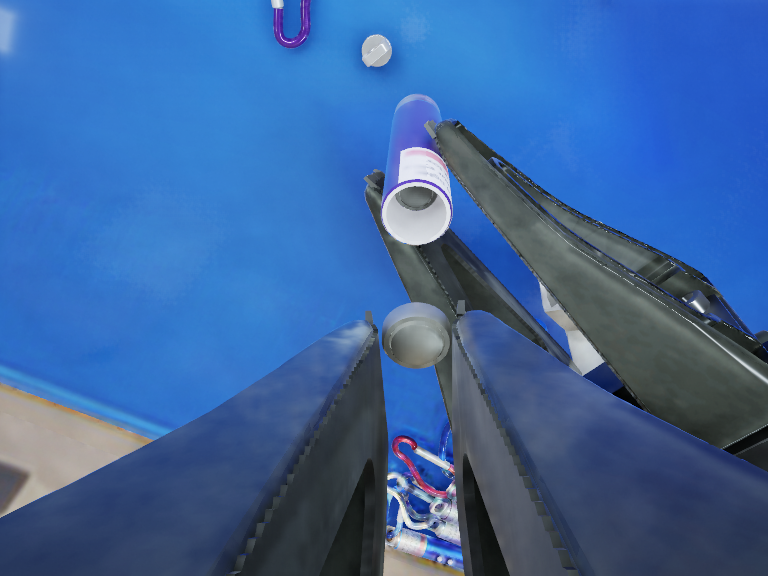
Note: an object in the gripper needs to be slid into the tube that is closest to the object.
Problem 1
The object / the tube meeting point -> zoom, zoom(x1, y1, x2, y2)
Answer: zoom(280, 150, 550, 420)
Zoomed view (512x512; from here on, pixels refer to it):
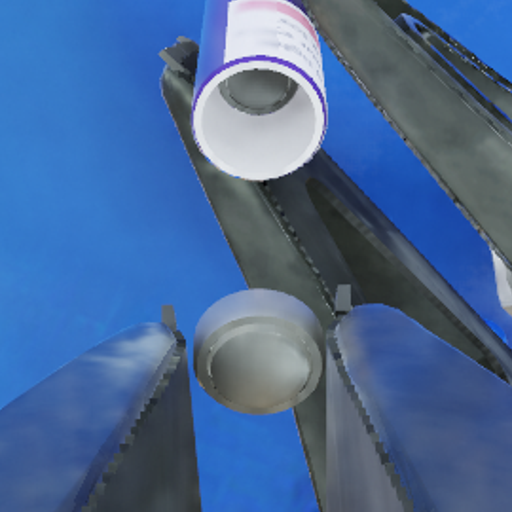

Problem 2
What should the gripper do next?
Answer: It's lined up and straight, so push it straight in.
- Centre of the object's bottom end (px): (258, 339)
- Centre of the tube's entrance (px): (258, 121)
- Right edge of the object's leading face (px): (323, 338)
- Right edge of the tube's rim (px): (316, 120)
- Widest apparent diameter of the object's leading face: 130 px
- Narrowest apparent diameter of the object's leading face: 104 px
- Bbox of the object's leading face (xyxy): [193, 285, 323, 389]
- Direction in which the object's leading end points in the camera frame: [0.03, -0.54, 0.84]
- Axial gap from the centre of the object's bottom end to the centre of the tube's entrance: 35 mm
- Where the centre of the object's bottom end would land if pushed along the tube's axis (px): (255, 124)
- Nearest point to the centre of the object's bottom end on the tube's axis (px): (263, 335)
